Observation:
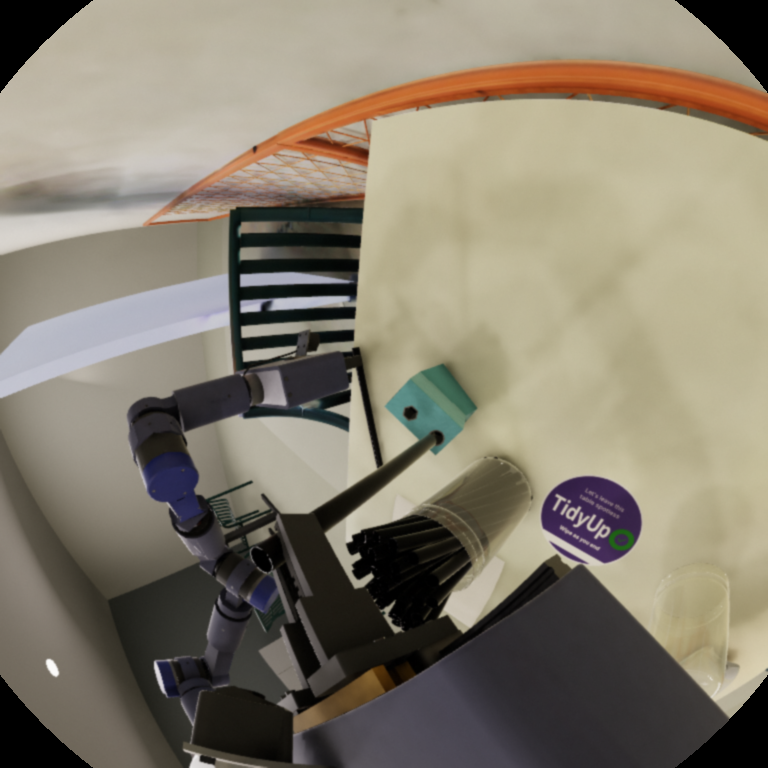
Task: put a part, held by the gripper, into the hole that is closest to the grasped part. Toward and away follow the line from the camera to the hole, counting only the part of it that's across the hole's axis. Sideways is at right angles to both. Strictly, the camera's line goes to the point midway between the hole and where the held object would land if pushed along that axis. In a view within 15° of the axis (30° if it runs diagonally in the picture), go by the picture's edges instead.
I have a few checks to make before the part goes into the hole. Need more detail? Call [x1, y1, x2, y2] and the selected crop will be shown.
[390, 380, 490, 480]
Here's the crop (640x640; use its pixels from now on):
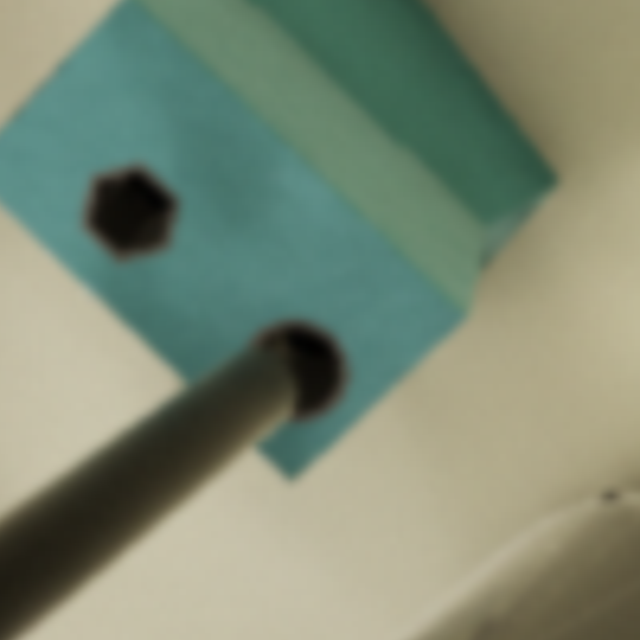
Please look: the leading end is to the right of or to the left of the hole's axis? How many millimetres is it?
4.0 mm left
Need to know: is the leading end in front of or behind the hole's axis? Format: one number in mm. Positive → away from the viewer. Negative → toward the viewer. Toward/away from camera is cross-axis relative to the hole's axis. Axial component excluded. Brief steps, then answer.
Leading end at (256, 389), hole at (295, 371)
Gap along the axis ≈ 30.5 mm
Pushed straight in, it lands at (288, 323)
Its miss has a component of 40.7 px toward the viewer
Scale that way ≈ 6.33 px/mm
Offset = 40.7 / 6.33 = 6.4 mm
Final answer: -6.4
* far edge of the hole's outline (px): (277, 409)
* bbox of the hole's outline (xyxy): [251, 328, 340, 413]
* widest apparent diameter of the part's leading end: 84 px
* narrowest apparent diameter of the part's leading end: 78 px
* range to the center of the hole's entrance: 32.0 cm
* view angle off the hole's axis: 20 degrees
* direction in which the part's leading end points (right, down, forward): [0.43, -0.08, 0.90]
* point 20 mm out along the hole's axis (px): (275, 415)
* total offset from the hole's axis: 7.6 mm
